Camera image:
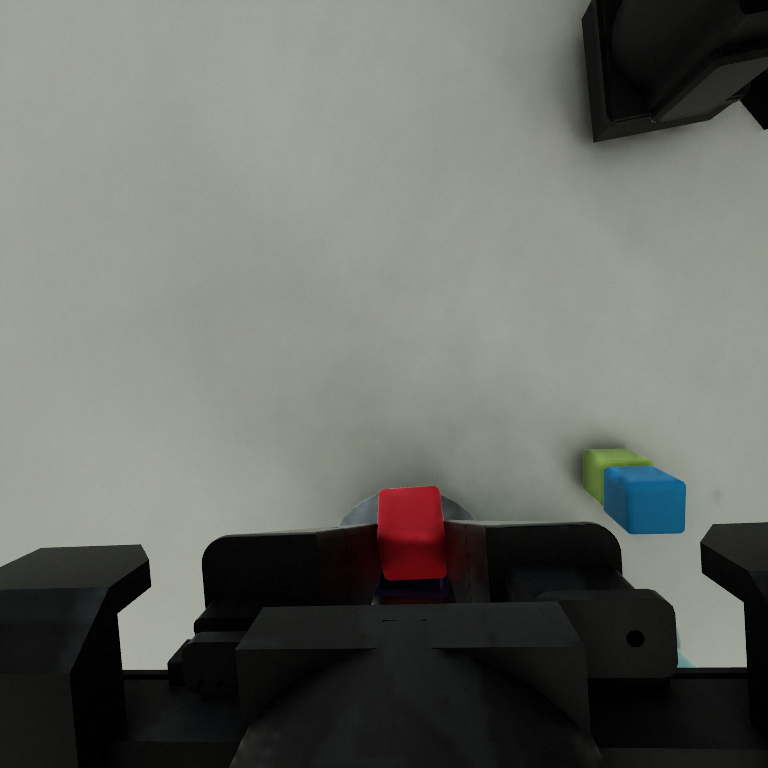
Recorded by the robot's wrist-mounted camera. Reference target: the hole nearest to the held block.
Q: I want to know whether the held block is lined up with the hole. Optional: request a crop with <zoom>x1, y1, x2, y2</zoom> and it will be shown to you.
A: <zoom>340, 490, 470, 620</zoom>
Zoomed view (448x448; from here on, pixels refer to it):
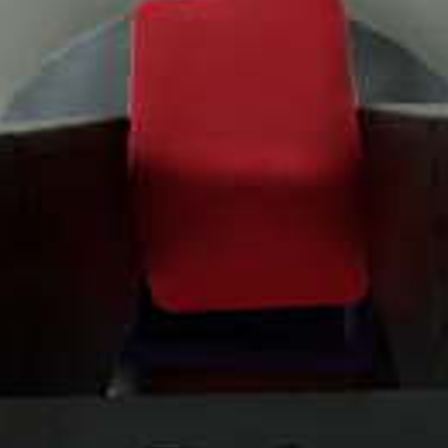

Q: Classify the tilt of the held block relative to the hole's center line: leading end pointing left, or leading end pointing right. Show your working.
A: Leading end at (256, 213)
20 mm back along its center line: (244, 108)
If it were straight, that would be at (258, 116)
The difference has a component of 14.8 px left
At about 8.9 px/mm, that's 14.8 / 8.9 = 1.7 mm
Its back end leans asin(1.7 / 20) = 5° that way, so its leading end points right
Final answer: right

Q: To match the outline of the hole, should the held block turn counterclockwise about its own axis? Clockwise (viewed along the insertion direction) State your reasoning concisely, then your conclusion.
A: Across its leading end, its midline runs from (156, 218) to (357, 207)
Matched to the hole, that would run from (156, 213) to (357, 212)
So it's rolled about 3° counterclockwise
Final answer: no

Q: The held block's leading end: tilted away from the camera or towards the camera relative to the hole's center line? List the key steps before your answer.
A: If it were straight, the held block would be seen about 30° from end-on
It's seen about 33° from end-on
Its back end leans 33 - 30 = 3° away from the camera, so its leading end points towards the camera
Final answer: towards

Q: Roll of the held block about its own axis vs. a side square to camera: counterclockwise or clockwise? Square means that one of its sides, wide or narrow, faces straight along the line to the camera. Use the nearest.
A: clockwise

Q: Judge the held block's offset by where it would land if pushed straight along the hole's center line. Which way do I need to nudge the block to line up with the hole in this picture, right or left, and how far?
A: Left, 1.8 mm

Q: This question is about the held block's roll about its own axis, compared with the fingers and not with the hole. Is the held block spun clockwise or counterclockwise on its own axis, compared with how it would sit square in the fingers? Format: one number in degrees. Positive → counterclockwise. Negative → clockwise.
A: 1
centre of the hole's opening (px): (240, 230)
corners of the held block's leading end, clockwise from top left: (157, 129), (345, 118), (369, 310), (155, 320)
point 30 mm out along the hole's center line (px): (242, 85)
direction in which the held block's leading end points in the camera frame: [0.11, 0.83, 0.54]
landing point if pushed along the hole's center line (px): (255, 235)
